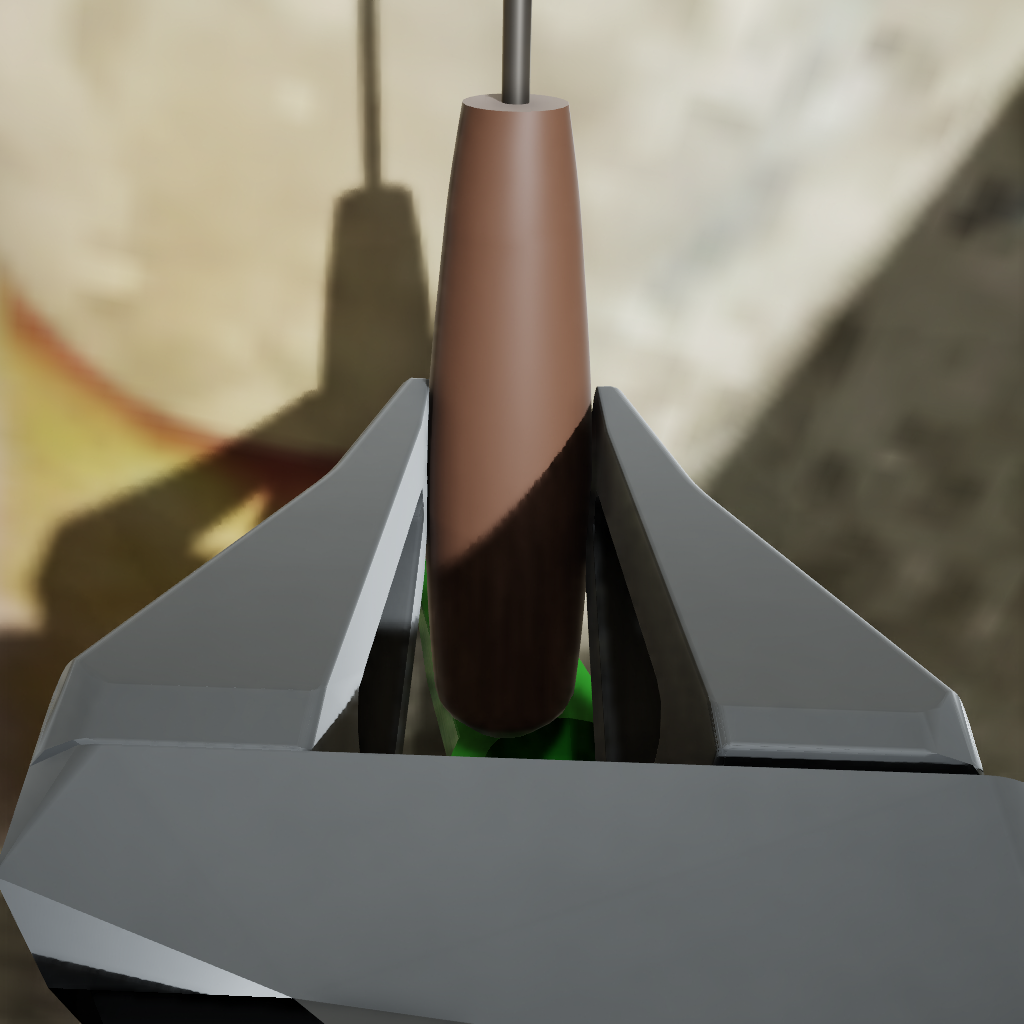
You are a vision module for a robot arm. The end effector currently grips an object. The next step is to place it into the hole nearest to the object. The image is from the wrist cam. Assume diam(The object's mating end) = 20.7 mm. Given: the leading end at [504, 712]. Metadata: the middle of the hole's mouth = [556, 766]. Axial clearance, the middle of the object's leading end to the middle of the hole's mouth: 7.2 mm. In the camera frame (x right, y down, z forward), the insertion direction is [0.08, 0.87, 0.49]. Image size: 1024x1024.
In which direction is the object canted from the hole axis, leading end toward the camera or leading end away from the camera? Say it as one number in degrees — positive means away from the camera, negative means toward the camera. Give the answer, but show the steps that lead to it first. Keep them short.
If it were straight, the object would be seen about 51° from end-on
It's seen about 52° from end-on
Its rear end leans 52 - 51 = 1° away from the camera, so its leading end points toward the camera
So: -1

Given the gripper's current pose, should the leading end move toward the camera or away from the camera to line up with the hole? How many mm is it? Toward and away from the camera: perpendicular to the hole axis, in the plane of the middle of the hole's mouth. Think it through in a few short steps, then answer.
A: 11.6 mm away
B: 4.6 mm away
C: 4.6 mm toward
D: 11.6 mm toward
Leading end at [504, 712], hole at [556, 766]
Gap along the axis ≈ 7.2 mm
Pushed straight in, it lands at [508, 750]
Its miss has a component of 20.9 px away from the camera
Scale that way ≈ 4.56 px/mm
Offset = 20.9 / 4.56 = 4.6 mm
So: C

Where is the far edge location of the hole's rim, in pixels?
[550, 718]

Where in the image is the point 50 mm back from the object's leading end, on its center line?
[510, 392]

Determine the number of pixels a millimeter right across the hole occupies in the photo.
6.9

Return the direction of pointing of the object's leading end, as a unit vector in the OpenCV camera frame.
[-0.02, 0.88, 0.47]

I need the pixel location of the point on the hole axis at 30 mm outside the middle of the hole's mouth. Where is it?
[541, 593]
